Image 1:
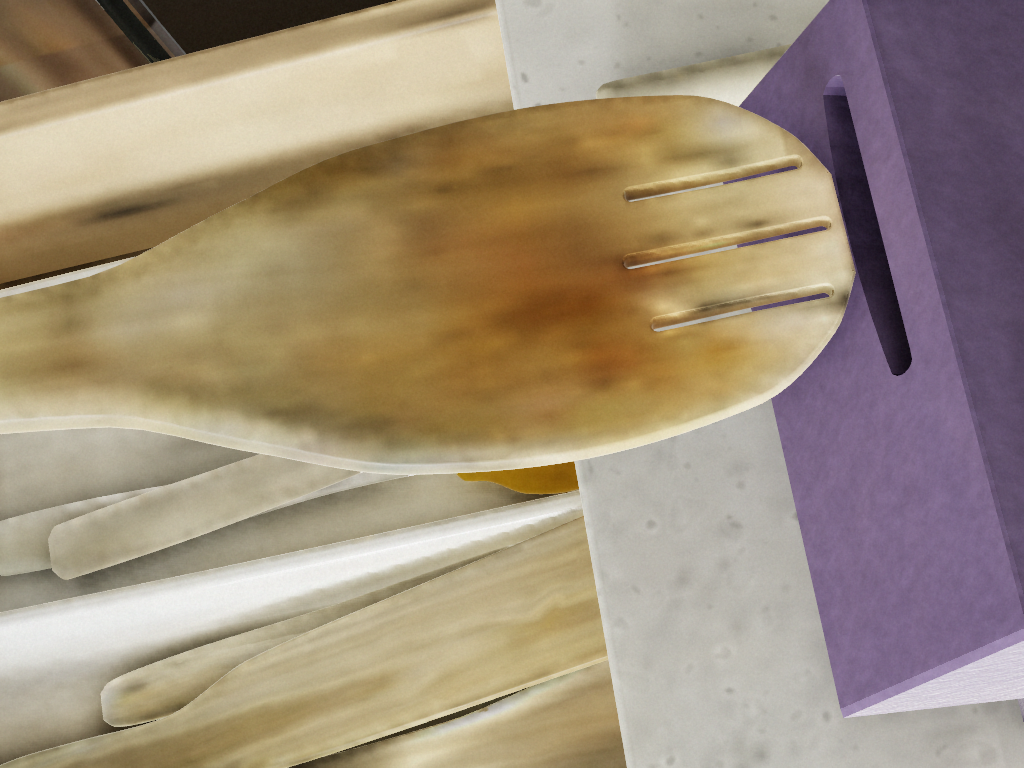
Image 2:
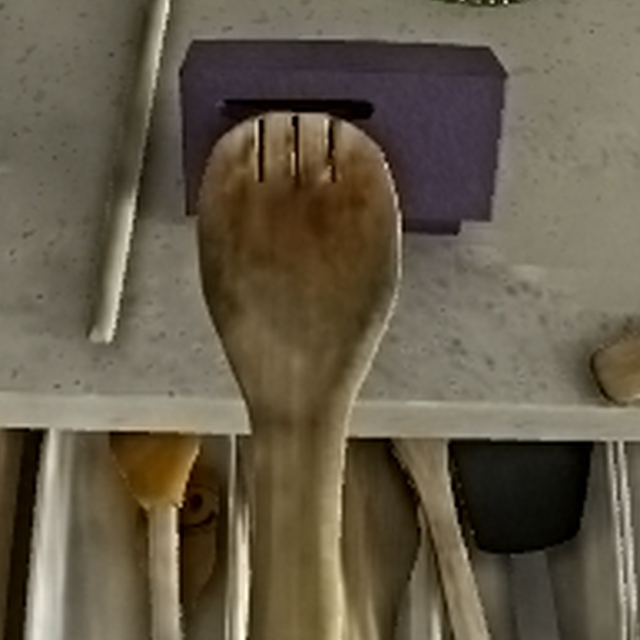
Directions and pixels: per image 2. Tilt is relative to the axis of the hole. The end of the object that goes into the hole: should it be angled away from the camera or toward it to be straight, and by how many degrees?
Away from the camera, 22°
